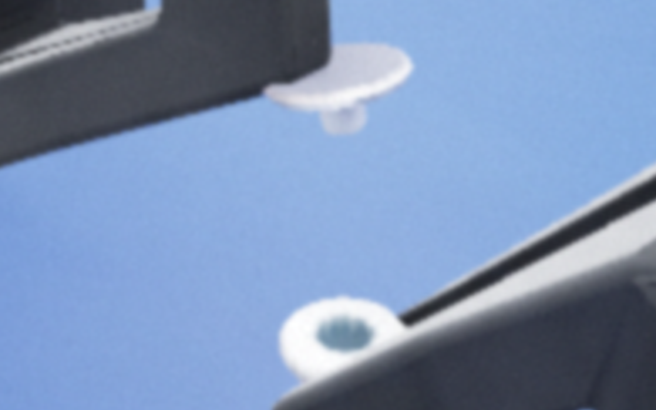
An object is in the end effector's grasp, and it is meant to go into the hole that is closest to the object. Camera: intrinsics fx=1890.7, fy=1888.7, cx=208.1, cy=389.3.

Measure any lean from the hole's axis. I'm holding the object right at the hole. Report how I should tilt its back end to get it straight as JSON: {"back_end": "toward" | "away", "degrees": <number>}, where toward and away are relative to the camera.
{"back_end": "toward", "degrees": 8.9}

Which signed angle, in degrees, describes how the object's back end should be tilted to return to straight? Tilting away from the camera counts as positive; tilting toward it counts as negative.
-8.9°

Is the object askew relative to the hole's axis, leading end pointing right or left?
Right

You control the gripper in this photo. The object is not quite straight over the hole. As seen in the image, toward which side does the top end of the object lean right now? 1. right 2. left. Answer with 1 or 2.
2

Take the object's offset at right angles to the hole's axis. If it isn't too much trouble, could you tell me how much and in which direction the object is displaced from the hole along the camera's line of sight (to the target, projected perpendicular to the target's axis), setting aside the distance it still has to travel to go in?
3 mm away from the camera

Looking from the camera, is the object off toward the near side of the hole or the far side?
Far side

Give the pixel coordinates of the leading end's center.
(344, 128)

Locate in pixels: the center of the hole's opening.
(344, 335)

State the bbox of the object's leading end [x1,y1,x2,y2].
[323, 120, 366, 137]

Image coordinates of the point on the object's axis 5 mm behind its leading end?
(337, 80)

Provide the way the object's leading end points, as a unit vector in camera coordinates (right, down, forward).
[0.17, 0.87, 0.47]

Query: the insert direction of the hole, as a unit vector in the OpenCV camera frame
[0.05, 0.79, 0.61]

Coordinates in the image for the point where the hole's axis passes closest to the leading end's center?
(344, 142)

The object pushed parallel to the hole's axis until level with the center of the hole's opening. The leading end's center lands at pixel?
(345, 320)
